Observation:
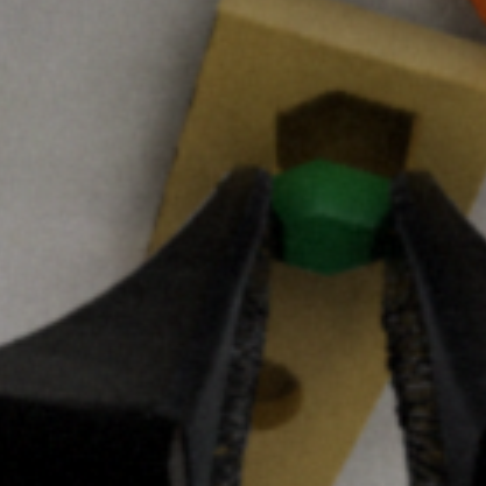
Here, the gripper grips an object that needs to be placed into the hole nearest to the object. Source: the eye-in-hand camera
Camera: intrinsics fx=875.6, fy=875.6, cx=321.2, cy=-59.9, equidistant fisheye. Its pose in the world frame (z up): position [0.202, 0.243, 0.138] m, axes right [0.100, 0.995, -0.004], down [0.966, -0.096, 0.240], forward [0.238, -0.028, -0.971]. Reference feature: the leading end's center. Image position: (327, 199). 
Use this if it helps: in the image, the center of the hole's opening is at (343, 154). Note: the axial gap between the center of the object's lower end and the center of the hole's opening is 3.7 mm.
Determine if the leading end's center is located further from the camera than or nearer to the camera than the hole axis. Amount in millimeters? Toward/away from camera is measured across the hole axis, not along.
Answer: Further, 5.6 mm
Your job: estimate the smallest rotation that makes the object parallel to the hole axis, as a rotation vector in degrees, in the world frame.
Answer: [0, 1, 0]
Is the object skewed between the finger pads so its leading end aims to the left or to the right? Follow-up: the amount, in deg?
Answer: 0°
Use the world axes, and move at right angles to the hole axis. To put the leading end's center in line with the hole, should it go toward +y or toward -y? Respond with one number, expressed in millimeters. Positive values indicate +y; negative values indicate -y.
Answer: 2.9
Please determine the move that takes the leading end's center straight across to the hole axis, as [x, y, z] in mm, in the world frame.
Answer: [-5.4, 2.9, 0.0]
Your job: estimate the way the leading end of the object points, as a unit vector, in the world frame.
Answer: [0.02, 0.01, -1.00]
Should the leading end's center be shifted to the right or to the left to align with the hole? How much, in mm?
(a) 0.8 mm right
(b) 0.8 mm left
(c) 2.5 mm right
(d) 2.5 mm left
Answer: c
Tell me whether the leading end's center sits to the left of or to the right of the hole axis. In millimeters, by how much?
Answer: Left, 2.5 mm
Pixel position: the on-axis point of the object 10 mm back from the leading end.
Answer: (326, 234)
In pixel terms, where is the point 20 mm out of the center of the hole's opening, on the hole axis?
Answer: (345, 225)
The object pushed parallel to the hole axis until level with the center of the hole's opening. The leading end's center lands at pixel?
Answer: (327, 186)
